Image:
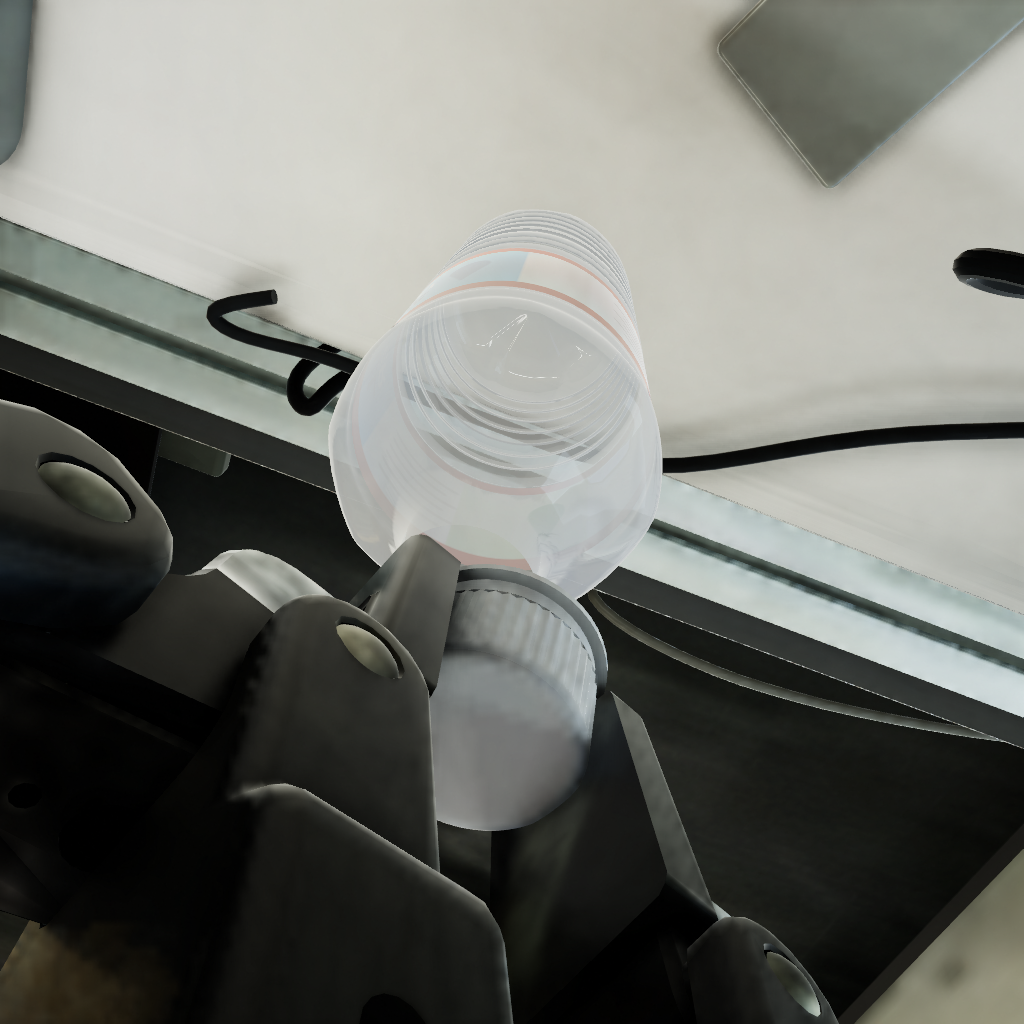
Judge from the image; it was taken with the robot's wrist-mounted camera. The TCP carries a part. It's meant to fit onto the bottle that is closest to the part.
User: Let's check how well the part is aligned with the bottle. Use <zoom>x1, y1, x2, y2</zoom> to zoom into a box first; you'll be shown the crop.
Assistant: <zoom>290, 290, 840, 840</zoom>
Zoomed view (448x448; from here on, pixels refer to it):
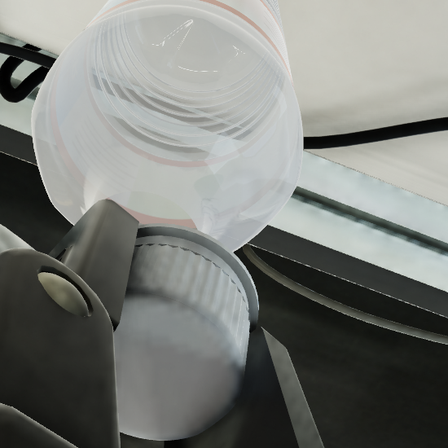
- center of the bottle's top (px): [149, 212]
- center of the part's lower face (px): [169, 300]
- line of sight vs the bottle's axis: 31°
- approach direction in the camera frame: [0.09, -0.45, 0.89]
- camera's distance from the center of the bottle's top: 13.3 cm
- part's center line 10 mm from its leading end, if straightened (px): [161, 343]
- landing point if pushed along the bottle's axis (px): [185, 200]
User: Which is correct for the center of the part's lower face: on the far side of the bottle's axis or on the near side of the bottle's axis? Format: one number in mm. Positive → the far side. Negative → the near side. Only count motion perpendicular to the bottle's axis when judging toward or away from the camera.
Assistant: -4.4
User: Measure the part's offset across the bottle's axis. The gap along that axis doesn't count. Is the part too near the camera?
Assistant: Yes
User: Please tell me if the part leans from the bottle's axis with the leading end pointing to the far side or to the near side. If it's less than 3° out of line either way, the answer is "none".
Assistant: none
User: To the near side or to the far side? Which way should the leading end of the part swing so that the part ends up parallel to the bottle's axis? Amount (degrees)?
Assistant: 1° to the near side
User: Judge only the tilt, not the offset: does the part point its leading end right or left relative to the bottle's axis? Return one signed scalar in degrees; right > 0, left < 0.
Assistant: 5
